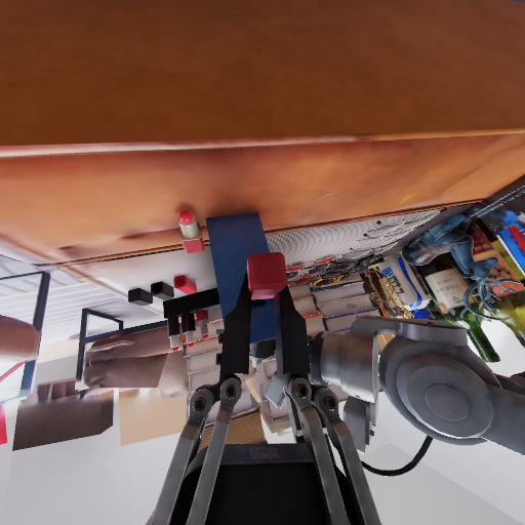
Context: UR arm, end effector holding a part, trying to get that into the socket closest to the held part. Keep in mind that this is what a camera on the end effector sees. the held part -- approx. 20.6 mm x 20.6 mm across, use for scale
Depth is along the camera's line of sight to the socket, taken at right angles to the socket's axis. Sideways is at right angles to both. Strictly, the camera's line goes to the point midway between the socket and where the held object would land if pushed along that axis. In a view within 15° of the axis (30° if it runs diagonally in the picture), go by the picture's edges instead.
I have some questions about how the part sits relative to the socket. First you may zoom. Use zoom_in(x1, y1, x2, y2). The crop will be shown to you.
zoom_in(200, 220, 310, 330)
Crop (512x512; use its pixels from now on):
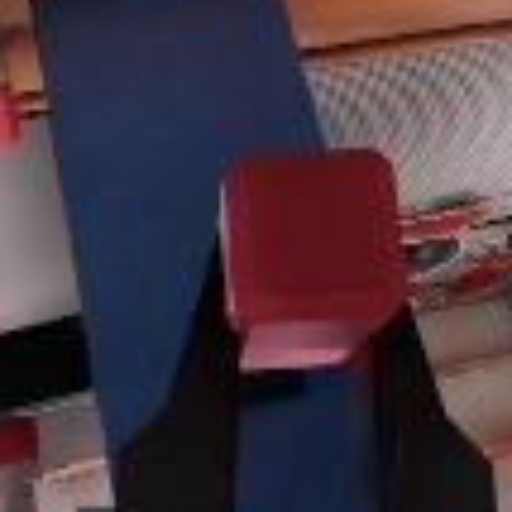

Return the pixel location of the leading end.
(281, 303)

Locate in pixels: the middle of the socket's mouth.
(257, 347)

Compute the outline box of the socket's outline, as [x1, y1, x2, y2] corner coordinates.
[192, 285, 324, 414]

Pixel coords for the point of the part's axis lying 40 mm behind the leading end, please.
(311, 242)

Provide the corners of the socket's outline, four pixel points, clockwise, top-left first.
(192, 305), (297, 285), (324, 389), (215, 414)

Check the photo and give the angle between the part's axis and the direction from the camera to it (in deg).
11.9°

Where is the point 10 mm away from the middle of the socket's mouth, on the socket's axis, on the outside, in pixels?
(264, 333)

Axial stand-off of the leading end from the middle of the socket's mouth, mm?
Unclear from this far: about 26 to 44 mm. A closer look would settle it.

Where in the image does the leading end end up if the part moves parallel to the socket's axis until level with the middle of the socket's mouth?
(260, 347)

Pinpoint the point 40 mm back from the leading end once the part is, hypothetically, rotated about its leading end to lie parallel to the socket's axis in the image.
(329, 208)

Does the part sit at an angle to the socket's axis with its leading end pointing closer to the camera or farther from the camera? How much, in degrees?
Farther, 7.2°

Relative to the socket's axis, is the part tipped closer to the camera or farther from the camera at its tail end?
Closer

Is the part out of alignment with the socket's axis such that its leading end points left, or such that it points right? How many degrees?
Right, 0.2°

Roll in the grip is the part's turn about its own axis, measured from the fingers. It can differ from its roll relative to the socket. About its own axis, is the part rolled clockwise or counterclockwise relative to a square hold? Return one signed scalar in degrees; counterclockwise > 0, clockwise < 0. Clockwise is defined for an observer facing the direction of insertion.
6.6

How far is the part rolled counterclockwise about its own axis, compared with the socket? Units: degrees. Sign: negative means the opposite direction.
-8.5

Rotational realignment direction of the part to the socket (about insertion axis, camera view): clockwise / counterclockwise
counterclockwise
